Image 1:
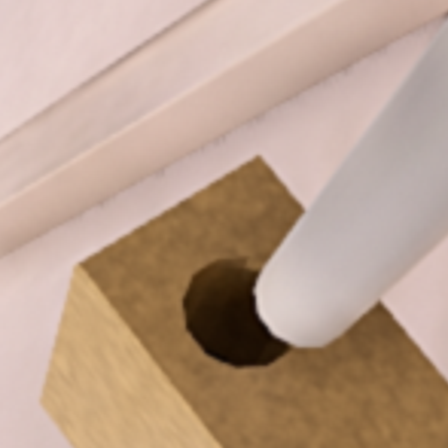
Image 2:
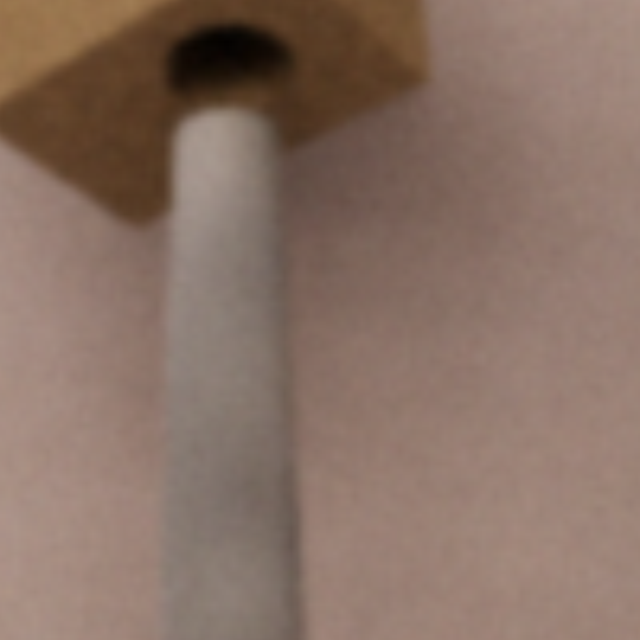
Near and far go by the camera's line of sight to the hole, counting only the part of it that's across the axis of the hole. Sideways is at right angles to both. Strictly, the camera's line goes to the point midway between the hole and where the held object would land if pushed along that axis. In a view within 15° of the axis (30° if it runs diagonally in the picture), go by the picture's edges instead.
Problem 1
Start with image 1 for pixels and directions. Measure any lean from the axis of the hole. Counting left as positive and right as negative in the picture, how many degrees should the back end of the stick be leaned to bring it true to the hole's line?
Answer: 6°

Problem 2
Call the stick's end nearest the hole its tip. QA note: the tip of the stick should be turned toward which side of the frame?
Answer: Right

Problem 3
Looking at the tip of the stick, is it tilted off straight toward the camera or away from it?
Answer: Toward

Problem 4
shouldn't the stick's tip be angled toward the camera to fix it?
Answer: no

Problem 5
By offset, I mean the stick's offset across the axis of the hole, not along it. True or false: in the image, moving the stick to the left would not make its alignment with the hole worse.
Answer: True

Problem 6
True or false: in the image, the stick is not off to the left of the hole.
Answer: True

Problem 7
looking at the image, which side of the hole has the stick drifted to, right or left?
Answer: right
